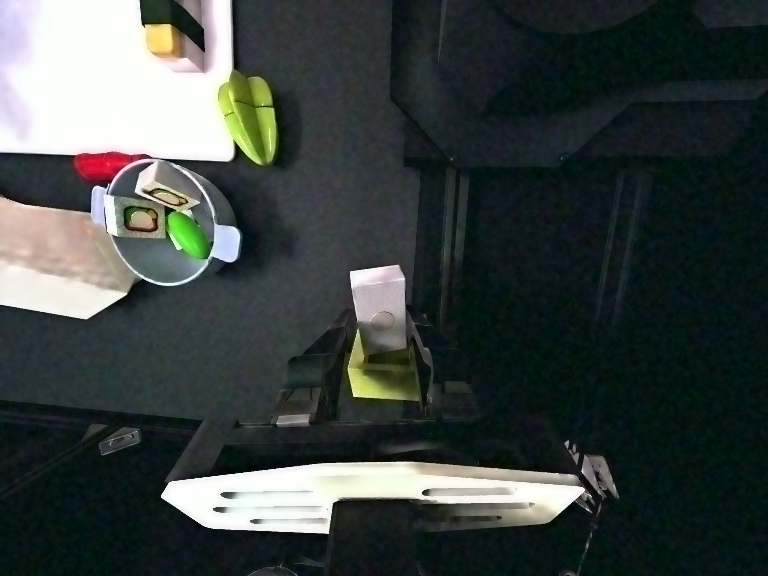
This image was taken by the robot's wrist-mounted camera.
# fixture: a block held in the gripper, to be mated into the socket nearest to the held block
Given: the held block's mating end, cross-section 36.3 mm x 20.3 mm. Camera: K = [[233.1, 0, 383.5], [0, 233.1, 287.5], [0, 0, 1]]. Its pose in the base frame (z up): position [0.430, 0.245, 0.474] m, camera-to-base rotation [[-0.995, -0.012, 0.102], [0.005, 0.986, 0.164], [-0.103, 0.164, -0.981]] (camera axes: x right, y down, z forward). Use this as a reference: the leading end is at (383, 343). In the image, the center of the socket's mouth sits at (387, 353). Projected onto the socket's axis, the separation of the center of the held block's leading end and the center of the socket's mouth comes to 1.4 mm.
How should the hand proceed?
Turn the block 15 degrees clockwise, as seen from its back end. Move the block 3 mm to the right and 10 mm toward the viewer. Then push it straight in.
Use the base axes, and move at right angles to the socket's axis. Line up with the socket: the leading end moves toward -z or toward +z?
+z
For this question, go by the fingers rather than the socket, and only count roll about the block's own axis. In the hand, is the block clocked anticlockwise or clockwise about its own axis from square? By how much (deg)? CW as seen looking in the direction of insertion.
9 degrees anticlockwise
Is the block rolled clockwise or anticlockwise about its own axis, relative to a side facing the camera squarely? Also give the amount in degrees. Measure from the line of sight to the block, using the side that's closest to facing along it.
5 degrees anticlockwise
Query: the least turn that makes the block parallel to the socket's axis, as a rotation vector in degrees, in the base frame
[0, 0, -1]
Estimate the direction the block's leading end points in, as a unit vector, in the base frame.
[-0.02, 0.90, -0.43]
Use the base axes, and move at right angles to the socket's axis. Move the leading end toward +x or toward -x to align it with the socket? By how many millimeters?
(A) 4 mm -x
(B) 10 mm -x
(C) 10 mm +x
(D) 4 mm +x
A
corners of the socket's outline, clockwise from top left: (367, 342), (409, 344), (409, 365), (362, 363)
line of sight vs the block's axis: 42 degrees
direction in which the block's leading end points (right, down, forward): [0.07, 0.82, 0.57]
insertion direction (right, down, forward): [0.05, 0.82, 0.56]
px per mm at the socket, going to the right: 1.2
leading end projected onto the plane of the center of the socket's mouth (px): (383, 344)
